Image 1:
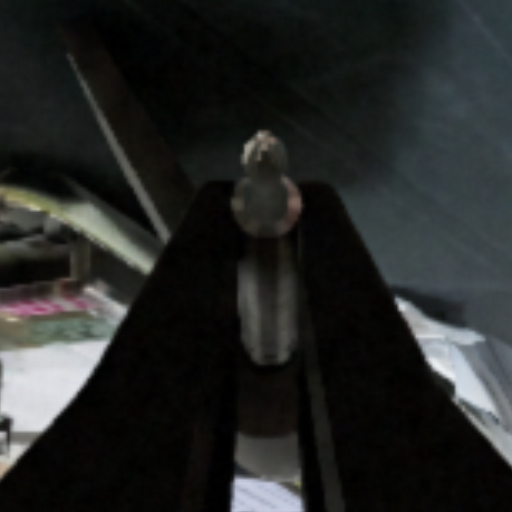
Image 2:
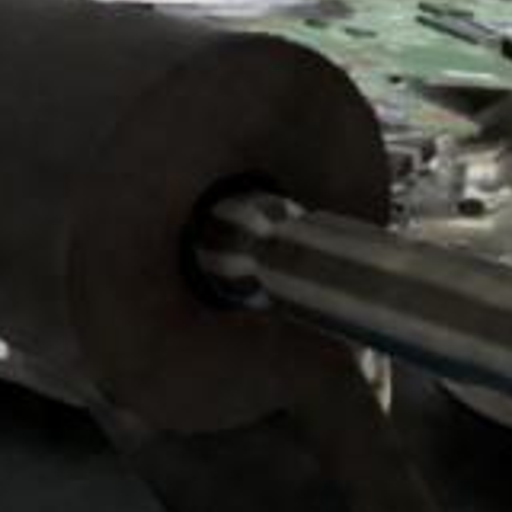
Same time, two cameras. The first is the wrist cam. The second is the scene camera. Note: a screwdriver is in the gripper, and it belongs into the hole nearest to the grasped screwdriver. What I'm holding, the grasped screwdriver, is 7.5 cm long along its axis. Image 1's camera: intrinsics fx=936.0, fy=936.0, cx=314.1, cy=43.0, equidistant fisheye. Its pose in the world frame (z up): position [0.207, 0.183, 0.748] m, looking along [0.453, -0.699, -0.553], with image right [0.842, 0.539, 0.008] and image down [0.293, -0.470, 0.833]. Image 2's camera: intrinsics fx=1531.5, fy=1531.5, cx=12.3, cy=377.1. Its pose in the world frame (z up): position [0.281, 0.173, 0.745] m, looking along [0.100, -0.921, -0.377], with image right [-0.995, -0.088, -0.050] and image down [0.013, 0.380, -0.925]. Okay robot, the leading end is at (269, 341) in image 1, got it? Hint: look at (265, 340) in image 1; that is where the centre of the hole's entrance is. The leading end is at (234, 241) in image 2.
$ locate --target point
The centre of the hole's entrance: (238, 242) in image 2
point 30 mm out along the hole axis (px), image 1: (245, 274)
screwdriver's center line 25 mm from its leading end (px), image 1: (268, 301)
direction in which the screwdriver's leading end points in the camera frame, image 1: [-0.04, 0.50, 0.87]
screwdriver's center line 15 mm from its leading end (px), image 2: (362, 283)
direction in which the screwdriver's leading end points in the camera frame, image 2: [-0.42, -0.26, 0.87]
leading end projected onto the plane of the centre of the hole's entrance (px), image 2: (230, 240)
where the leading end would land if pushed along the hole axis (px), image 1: (269, 342)
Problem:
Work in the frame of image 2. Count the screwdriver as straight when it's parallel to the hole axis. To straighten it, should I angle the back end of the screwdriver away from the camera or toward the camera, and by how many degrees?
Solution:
Away from the camera, 5 degrees
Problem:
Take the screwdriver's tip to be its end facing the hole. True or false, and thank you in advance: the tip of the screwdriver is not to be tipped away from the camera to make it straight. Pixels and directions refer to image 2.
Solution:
True
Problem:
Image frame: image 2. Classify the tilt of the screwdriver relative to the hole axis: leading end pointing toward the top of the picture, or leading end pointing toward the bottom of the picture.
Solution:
down
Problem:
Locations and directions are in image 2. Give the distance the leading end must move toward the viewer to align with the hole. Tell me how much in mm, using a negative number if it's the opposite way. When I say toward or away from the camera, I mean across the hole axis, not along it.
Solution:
-0.7
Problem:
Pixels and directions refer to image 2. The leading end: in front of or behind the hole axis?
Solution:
in front
